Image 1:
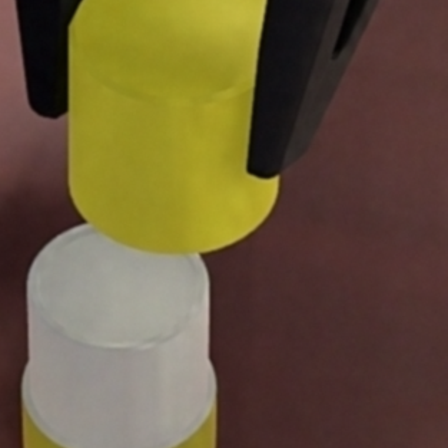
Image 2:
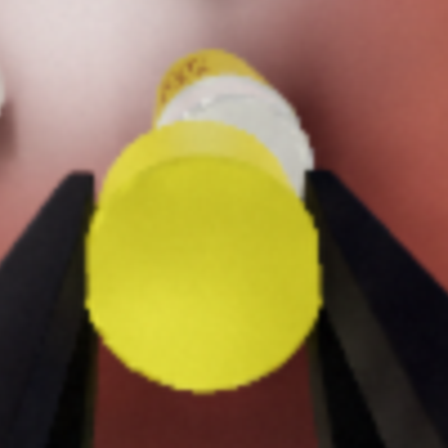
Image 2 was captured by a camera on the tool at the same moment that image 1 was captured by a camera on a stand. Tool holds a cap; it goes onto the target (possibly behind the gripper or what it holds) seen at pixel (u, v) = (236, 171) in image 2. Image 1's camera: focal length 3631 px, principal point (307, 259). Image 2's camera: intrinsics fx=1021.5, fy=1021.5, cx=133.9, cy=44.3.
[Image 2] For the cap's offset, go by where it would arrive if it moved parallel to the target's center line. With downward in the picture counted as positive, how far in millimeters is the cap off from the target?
+2.6 mm
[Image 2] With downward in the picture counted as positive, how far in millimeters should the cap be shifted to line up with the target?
-2.6 mm
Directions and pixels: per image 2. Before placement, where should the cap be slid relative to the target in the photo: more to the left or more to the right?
It should be slid more to the right.
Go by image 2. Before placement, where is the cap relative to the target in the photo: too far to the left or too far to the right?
It's too far to the left.
